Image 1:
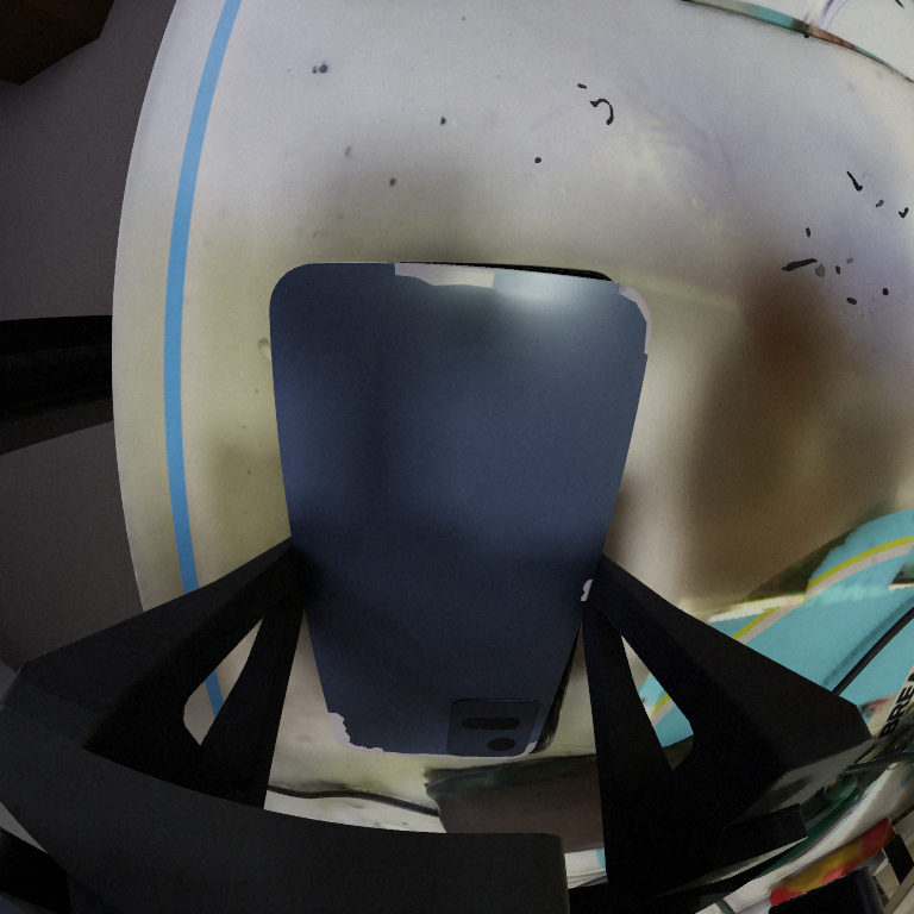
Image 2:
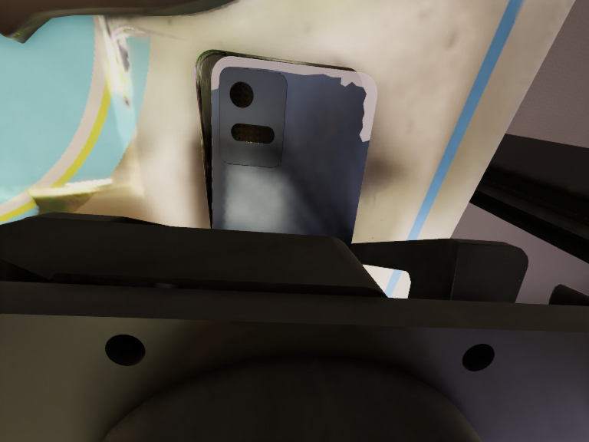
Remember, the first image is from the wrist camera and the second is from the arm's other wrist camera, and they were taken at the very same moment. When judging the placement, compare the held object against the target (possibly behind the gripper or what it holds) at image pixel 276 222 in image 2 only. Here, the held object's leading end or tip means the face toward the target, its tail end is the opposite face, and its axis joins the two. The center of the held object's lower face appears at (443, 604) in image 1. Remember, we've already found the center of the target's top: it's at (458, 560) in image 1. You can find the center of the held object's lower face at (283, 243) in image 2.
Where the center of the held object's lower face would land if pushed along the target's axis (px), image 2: (278, 221)
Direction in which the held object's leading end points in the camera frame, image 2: [-0.05, -0.30, 0.95]
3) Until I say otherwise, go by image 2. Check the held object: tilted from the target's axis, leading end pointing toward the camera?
No
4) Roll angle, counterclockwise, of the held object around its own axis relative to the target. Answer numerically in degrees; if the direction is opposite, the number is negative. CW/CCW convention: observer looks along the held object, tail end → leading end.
-2
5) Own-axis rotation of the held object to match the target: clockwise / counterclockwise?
Counterclockwise
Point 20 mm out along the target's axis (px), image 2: (280, 240)
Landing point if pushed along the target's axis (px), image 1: (456, 561)
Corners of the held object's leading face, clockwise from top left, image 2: (211, 63), (378, 84), (330, 361), (214, 358)
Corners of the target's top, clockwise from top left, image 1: (328, 262), (626, 272), (551, 754), (349, 729)
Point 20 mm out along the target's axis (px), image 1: (449, 596)
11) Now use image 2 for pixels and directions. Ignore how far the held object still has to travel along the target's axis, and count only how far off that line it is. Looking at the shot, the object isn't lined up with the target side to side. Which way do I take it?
Left
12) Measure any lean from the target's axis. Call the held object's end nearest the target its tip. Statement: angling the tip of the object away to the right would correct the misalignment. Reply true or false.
false
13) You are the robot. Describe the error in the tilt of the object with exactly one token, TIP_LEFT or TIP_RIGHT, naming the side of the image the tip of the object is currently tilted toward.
TIP_RIGHT
